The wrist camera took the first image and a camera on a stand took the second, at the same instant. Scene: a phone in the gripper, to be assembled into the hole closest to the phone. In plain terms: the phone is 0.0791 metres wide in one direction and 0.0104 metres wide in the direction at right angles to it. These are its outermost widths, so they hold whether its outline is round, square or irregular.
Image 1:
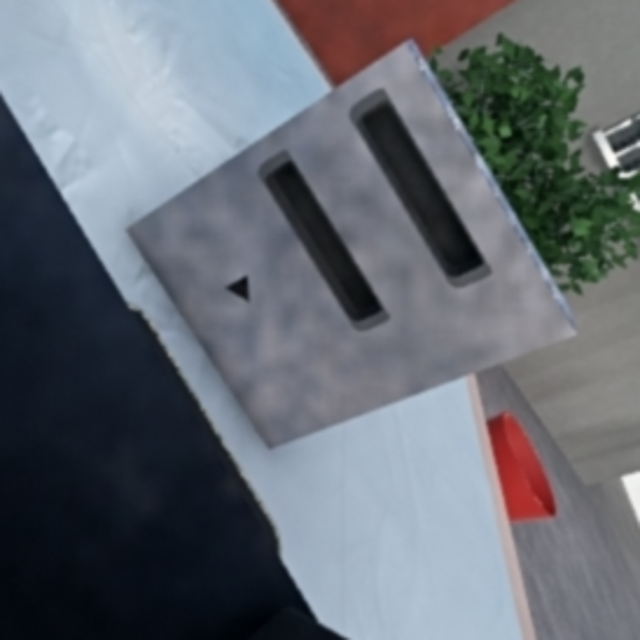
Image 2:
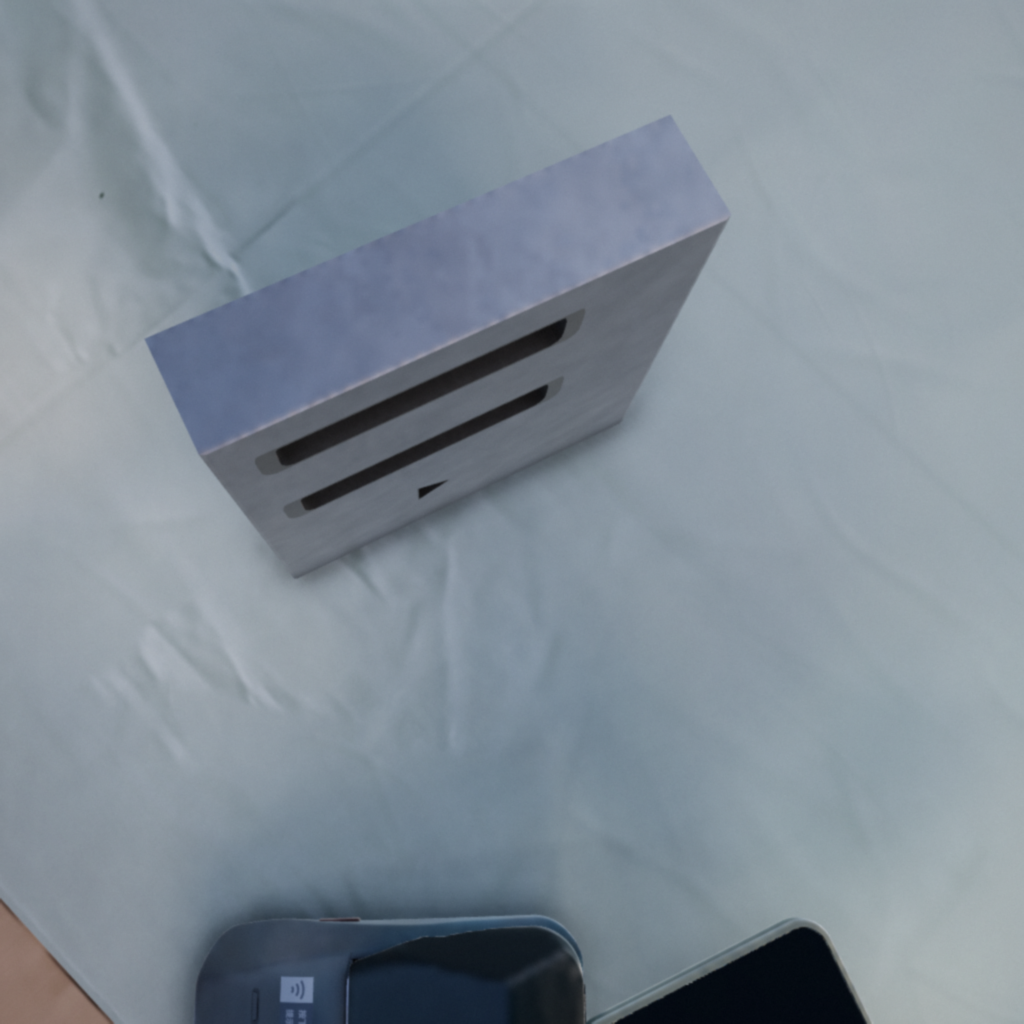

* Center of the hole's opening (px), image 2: (427, 448)
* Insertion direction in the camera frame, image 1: [0.39, -0.36, 0.85]
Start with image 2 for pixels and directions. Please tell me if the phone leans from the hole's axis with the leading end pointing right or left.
Right
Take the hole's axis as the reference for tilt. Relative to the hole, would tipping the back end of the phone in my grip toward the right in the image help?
Yes
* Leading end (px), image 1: (200, 425)
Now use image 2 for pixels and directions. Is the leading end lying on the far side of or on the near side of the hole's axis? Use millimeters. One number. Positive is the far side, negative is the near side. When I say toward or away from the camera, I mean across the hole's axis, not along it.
0.9
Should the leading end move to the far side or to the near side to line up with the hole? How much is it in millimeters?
0.9 mm to the near side
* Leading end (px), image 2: (691, 968)
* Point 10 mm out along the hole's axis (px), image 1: (318, 250)
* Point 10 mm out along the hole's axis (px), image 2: (441, 475)
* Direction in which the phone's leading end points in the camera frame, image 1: [0.40, -0.30, 0.87]
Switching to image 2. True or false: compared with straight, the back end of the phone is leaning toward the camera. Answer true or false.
true
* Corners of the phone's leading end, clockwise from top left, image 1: (117, 319), (144, 304), (283, 531), (253, 541)
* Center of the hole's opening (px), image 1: (322, 244)
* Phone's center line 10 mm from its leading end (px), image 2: (707, 1003)
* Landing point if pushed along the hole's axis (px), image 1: (319, 242)
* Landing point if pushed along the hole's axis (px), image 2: (423, 450)
